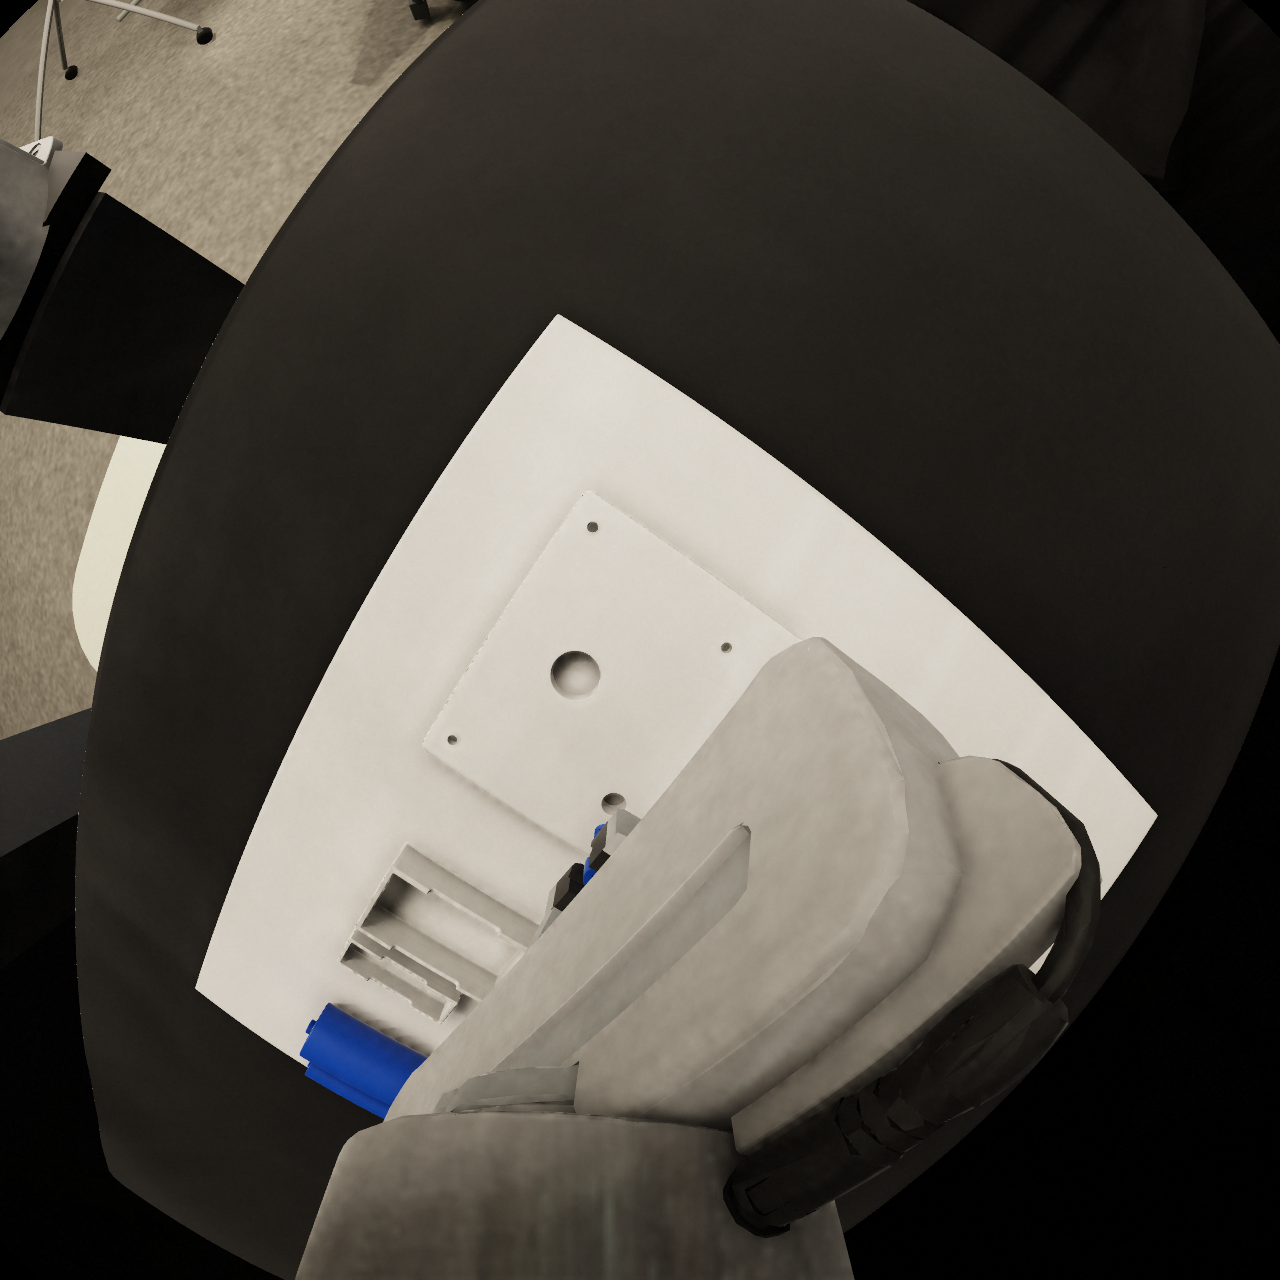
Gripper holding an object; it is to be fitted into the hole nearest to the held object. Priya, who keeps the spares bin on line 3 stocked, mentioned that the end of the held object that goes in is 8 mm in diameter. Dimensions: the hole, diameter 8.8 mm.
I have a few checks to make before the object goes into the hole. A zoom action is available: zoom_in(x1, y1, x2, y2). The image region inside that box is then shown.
zoom_in(550, 790, 650, 890)
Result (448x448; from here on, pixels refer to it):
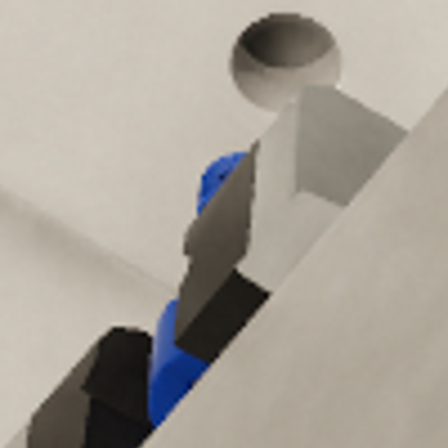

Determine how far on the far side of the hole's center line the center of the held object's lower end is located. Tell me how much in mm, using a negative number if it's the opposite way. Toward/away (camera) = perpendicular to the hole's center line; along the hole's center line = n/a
7

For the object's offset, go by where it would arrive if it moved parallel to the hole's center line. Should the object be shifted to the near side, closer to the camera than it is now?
Yes

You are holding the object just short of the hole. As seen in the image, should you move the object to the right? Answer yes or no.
Yes

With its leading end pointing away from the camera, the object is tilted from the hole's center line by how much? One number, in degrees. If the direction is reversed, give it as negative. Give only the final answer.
-7
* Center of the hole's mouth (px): x=286, y=65
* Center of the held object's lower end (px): x=250, y=192
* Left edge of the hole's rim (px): x=231, y=63
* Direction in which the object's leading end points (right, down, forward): [-0.02, -0.26, 0.97]
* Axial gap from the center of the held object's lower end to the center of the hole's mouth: 9 mm
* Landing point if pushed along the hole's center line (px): x=252, y=142
